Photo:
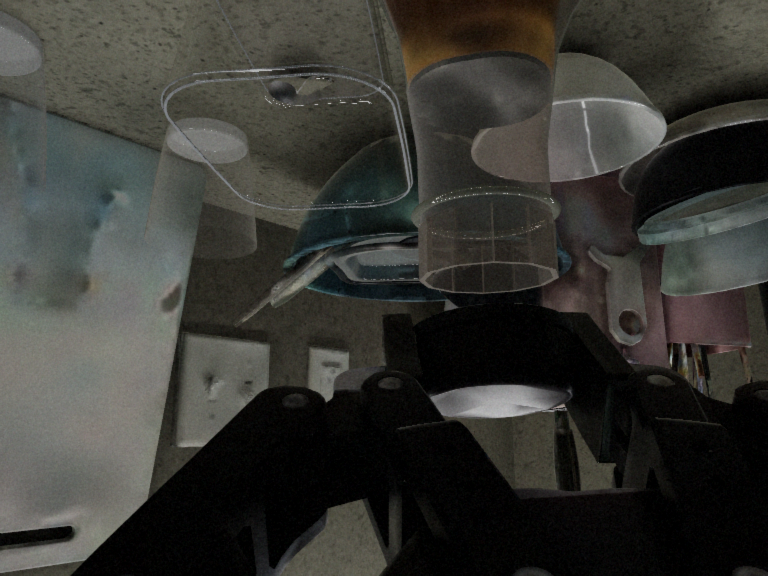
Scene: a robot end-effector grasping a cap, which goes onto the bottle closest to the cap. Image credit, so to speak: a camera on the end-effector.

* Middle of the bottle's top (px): (488, 279)
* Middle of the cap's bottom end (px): (488, 333)
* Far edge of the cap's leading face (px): (490, 358)
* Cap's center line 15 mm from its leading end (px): (493, 391)
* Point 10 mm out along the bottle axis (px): (489, 317)
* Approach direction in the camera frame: [0.00, -0.98, 0.22]
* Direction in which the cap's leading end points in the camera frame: [-0.02, -0.91, 0.41]
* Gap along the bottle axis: 14.1 mm
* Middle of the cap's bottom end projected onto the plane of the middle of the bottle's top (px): (486, 279)

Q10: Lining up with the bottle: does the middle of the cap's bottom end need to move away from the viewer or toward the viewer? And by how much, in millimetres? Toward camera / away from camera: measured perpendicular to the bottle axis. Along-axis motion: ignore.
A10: Toward, 0.1 mm

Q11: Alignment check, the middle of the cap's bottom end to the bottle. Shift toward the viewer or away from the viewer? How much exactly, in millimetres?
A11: Toward, 0.1 mm

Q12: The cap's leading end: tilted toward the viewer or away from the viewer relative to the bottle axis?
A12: Away

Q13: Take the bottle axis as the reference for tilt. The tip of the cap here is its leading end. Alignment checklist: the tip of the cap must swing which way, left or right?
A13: right

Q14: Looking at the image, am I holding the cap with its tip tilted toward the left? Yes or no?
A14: Yes
